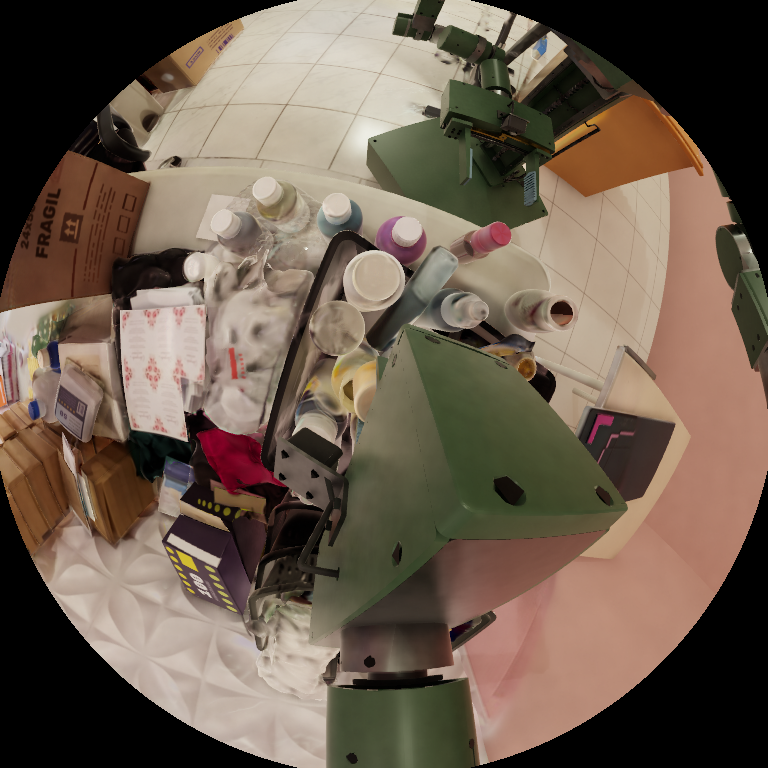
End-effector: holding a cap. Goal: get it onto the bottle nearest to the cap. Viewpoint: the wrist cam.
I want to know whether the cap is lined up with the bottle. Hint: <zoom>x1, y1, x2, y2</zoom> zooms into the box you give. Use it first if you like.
<zoom>310, 310, 450, 450</zoom>
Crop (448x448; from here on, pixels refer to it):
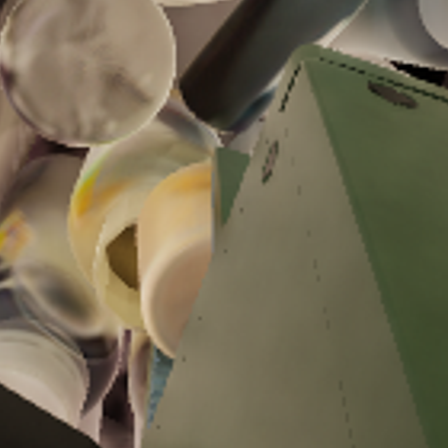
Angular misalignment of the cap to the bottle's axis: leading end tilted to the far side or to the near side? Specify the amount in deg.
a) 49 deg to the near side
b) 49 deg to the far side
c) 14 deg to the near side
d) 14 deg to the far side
c
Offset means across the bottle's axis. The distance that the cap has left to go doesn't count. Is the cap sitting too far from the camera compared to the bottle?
No
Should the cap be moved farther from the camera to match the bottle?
Yes
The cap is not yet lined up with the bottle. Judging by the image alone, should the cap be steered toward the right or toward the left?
Toward the left
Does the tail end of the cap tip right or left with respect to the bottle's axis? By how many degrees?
right, 1 deg
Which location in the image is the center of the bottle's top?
(156, 276)
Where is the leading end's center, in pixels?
(216, 230)
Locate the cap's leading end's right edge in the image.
(294, 222)
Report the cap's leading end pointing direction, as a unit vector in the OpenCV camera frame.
[-0.13, -0.51, 0.85]
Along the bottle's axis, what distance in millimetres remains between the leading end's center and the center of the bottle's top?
Hard to tell from this far: roughly 0 to 20 mm. A closer look would settle it.
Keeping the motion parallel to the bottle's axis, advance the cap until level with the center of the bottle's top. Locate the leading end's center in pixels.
(214, 221)
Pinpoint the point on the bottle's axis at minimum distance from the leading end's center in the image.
(156, 287)
